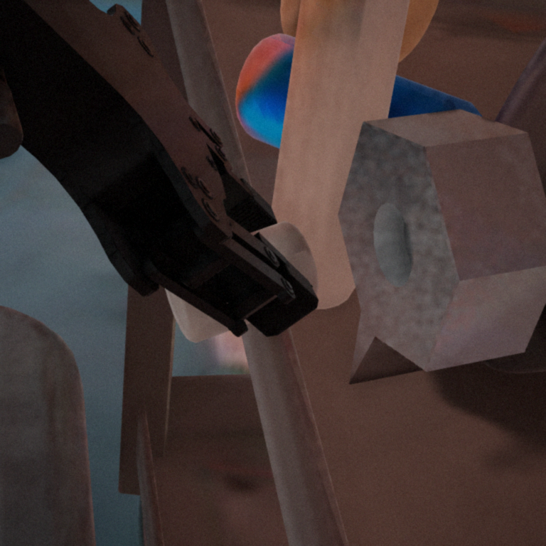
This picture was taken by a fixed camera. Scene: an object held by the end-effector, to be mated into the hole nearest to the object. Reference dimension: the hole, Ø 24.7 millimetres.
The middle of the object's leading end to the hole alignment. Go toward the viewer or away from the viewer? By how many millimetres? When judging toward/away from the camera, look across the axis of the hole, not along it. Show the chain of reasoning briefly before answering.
Leading end at (302, 259), hole at (392, 245)
Gap along the axis ≈ 29.2 mm
Pushed straight in, it lands at (393, 244)
Its miss has a component of 0.9 px toward the viewer
Scale that way ≈ 1.49 px/mm
Offset = 0.9 / 1.49 = 0.6 mm
Answer: Away, 0.6 mm
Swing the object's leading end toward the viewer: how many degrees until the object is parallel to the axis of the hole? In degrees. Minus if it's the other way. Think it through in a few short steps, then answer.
Leading end at (302, 259)
30 mm back along its center line: (205, 293)
If it were straight, that would be at (203, 275)
The difference has a component of 2.9 px away from the viewer
At about 1.13 px/mm, that's 2.9 / 1.13 = 2.6 mm
Its rear end leans asin(2.6 / 30) = 5° that way, so its leading end points toward the viewer
Answer: -5
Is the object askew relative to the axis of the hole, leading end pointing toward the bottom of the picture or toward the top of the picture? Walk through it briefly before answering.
Leading end at (302, 259)
30 mm back along its center line: (205, 293)
If it were straight, that would be at (203, 275)
The difference has a component of 18.2 px toward the bottom of the picture
At about 3.59 px/mm, that's 18.2 / 3.59 = 5.1 mm
Its rear end leans asin(5.1 / 30) = 10° that way, so its leading end points toward the top of the picture
Answer: Up
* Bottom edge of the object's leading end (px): (315, 299)
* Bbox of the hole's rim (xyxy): [373, 203, 412, 286]
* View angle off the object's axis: 73°
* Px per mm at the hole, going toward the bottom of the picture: 3.4
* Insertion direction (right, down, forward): [0.92, -0.15, 0.36]
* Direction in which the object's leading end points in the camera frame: [0.91, -0.32, 0.27]
